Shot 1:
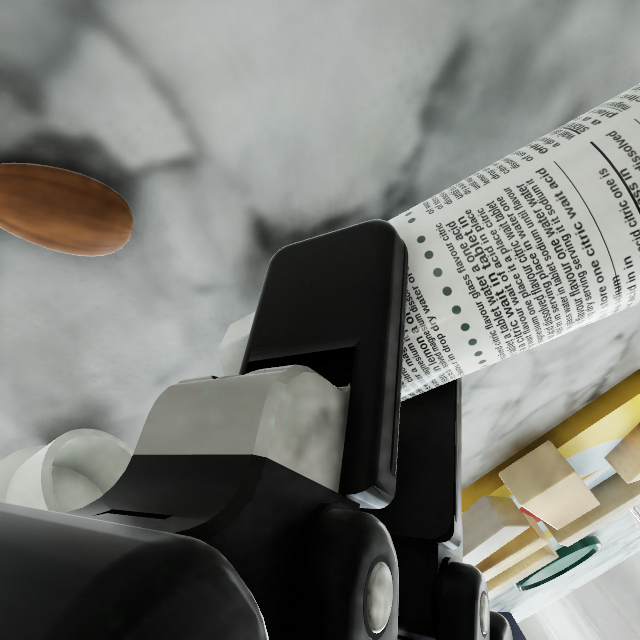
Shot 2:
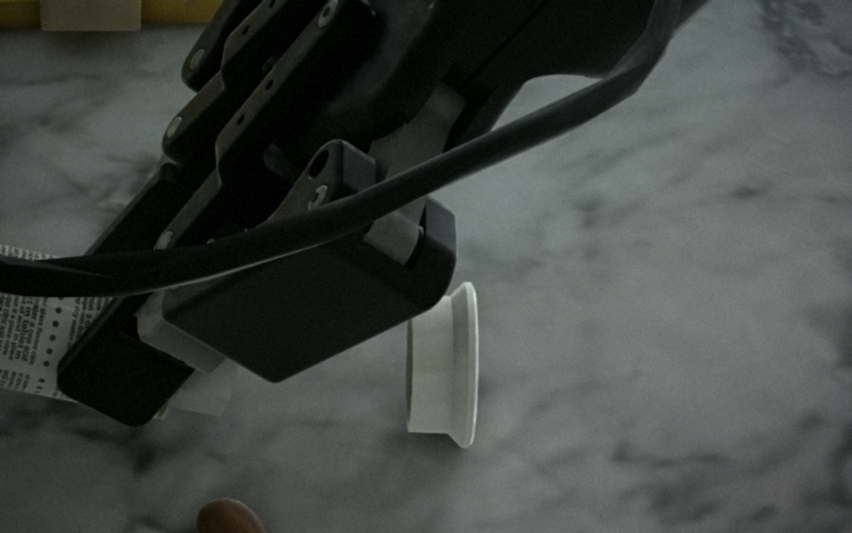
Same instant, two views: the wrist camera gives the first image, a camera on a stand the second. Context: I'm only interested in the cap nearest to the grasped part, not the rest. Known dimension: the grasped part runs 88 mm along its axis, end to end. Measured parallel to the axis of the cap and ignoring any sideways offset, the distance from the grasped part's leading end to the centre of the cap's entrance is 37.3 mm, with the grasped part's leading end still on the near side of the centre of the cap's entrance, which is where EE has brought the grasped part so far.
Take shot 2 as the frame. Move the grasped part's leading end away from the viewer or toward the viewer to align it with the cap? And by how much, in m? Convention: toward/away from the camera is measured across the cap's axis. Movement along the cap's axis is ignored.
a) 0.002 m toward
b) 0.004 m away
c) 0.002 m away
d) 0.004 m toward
a
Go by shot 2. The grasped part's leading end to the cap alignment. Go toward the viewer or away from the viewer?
toward
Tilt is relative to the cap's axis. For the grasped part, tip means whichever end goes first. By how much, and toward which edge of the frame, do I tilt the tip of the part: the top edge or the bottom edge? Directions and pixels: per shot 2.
11° toward the top edge
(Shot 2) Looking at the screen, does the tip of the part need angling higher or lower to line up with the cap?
Higher
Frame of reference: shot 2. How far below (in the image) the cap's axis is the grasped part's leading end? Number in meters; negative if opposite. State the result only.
0.000
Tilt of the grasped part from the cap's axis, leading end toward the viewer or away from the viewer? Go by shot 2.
away
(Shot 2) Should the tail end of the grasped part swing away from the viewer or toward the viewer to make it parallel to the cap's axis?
away
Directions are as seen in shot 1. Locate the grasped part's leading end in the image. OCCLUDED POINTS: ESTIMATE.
(257, 380)
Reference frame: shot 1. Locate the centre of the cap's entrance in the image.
(108, 490)
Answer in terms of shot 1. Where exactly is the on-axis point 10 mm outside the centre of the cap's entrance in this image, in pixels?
(146, 462)
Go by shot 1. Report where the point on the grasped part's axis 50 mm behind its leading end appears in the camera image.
(512, 258)
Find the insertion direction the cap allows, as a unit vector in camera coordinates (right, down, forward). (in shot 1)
[-0.80, 0.60, 0.11]
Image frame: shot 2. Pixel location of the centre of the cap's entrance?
(409, 364)
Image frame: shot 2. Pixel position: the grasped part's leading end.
(232, 361)
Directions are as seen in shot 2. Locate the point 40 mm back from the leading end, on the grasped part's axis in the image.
(45, 323)
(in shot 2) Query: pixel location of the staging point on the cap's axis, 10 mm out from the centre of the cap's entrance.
(361, 363)
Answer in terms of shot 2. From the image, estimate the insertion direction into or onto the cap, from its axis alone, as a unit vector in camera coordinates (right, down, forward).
[1.00, 0.02, 0.06]
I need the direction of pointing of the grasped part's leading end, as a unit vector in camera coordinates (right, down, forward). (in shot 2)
[0.96, 0.21, 0.21]
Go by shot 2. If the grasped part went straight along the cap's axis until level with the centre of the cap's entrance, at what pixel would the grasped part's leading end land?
(408, 363)
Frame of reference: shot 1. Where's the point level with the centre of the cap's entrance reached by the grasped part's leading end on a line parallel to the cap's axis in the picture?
(113, 487)
